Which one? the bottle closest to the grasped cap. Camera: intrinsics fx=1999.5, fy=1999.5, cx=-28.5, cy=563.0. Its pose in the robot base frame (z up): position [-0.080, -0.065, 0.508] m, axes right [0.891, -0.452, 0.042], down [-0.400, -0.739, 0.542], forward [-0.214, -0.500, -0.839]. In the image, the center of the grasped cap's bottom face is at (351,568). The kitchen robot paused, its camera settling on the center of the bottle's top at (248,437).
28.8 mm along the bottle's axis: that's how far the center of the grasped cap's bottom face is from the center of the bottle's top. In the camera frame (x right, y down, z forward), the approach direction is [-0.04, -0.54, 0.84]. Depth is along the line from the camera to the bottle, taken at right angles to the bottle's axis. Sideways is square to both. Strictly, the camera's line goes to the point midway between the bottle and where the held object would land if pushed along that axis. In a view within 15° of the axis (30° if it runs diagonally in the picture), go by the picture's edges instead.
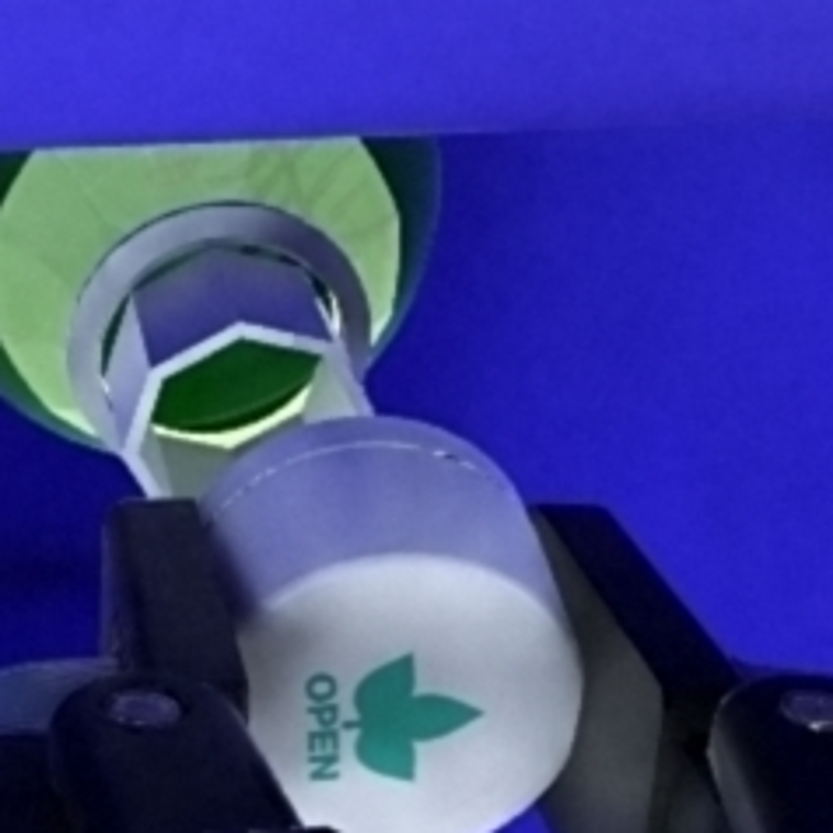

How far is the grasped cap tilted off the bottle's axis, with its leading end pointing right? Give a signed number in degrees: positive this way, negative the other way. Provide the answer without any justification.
+3

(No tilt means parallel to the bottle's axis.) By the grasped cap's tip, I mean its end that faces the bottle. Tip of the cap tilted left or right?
Right

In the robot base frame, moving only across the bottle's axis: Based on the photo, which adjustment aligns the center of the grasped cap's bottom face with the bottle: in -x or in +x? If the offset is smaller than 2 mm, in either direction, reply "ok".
-x

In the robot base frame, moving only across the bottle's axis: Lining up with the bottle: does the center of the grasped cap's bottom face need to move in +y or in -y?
-y

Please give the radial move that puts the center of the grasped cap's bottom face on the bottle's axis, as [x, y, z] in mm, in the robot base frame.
[-5.0, -1.3, 0.0]

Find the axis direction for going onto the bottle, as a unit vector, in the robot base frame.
[0.00, 0.00, -1.00]

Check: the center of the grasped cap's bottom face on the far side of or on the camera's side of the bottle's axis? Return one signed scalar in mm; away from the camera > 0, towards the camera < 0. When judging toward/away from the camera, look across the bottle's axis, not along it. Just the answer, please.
-2

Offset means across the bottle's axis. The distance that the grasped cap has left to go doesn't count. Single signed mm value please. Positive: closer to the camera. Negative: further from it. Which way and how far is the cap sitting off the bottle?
2
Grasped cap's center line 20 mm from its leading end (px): (389,715)
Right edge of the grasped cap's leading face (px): (527,515)
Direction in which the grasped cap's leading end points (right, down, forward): [0.02, -0.56, 0.83]
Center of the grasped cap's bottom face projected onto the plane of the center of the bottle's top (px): (291,405)
